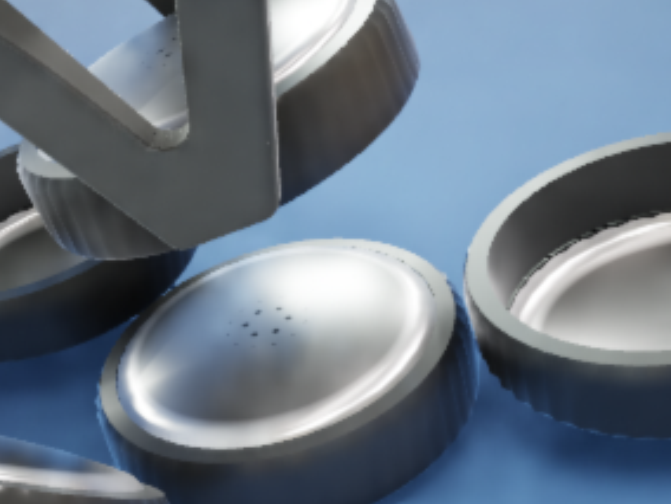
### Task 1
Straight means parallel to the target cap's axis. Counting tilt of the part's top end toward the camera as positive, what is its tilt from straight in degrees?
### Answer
-5.4°
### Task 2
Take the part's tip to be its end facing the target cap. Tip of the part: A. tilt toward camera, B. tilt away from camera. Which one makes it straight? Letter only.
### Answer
B
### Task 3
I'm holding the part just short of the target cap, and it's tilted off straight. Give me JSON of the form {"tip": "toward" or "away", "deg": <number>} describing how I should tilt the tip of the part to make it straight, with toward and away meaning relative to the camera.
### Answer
{"tip": "away", "deg": 5.4}
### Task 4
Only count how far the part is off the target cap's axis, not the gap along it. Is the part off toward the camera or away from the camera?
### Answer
away from the camera
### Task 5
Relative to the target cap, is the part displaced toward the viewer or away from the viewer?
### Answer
Away from the viewer
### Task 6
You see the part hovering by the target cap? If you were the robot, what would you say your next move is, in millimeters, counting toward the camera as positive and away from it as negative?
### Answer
+4.0 mm
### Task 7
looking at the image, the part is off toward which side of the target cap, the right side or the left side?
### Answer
the right side
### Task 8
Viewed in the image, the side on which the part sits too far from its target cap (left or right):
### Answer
Right
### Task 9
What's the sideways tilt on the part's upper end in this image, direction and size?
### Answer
Left, 8.6°
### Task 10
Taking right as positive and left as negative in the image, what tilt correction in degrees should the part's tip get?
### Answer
-8.6°
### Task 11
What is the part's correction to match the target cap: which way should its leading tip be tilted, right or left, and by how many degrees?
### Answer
Left, 8.6 degrees
